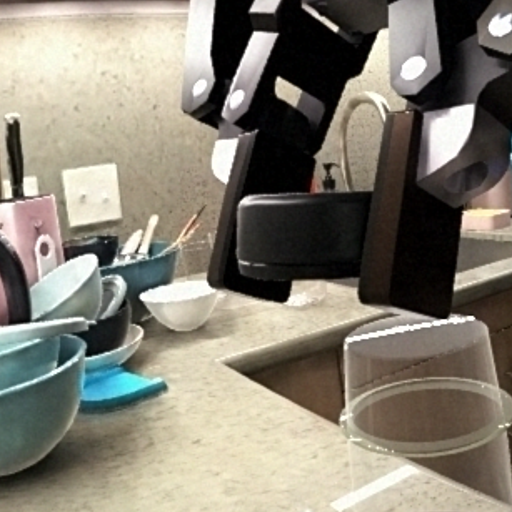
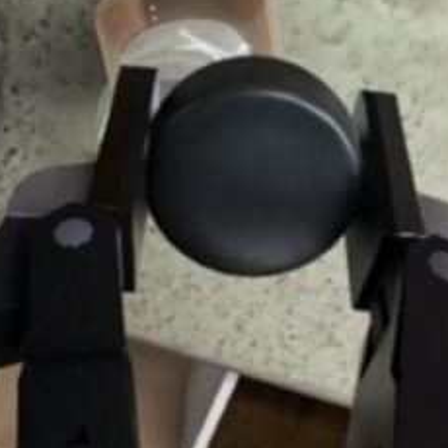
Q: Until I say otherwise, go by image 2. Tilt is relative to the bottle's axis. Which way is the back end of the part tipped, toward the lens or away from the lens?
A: Away from the lens

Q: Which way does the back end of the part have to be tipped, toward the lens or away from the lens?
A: Toward the lens

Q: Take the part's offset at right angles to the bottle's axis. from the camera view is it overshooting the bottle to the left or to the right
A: to the right

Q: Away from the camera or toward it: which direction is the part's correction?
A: Away from the camera.

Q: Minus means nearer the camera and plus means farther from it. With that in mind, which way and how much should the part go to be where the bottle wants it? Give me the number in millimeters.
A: +6.1 mm
